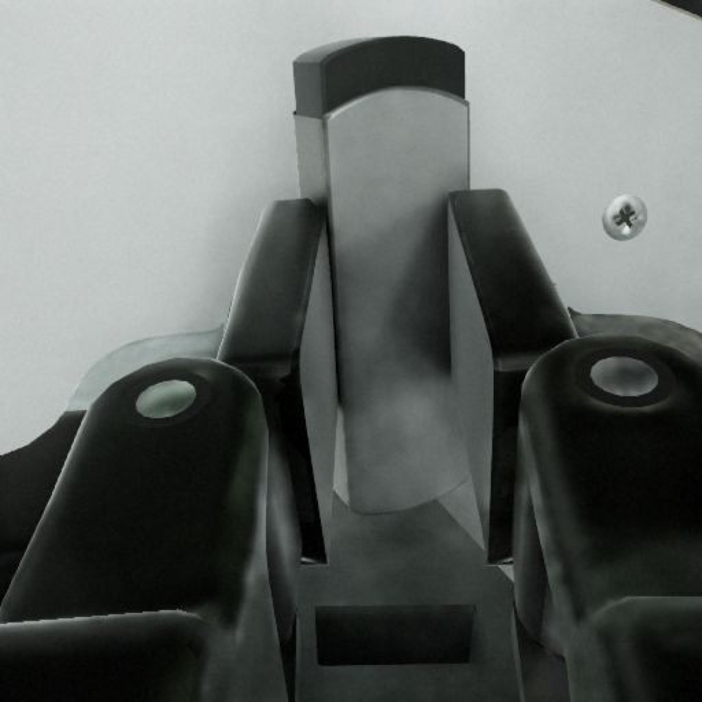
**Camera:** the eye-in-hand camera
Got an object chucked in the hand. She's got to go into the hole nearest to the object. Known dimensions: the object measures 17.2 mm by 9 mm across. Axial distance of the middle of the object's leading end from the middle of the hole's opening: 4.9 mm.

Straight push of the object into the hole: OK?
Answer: Not yet. Swing the object's back end 5° to the right and 4° further from the camera, pivoting on its leading end. Twist it 20° clockwise, as seen from its back end. Shift the object 0.15 cm to the right and 2.19 cm nearer to the camera. Then guide it straight in.
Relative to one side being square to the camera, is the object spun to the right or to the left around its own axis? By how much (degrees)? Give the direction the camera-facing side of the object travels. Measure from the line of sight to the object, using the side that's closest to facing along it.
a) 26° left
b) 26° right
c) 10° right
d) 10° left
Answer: b
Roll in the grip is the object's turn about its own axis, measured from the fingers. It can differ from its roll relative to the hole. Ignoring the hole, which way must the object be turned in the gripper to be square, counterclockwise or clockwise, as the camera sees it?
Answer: It must be turned clockwise in the gripper.
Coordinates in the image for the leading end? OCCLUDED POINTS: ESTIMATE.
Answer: (397, 493)
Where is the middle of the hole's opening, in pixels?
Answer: (401, 633)
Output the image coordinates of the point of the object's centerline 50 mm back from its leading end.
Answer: (380, 90)
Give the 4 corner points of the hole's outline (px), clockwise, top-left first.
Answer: (314, 606), (475, 604), (496, 662), (317, 666)
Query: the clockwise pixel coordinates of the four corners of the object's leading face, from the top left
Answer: (330, 492), (431, 464), (465, 494), (358, 526)
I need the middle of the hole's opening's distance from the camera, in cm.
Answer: 9.1 cm
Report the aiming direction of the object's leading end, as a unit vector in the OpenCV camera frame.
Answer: [0.06, 0.93, 0.36]
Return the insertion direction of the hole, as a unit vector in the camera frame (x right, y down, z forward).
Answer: [-0.04, 0.95, 0.31]
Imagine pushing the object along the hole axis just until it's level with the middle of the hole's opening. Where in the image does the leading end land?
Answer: (395, 526)
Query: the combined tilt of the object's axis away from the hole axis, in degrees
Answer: 7°
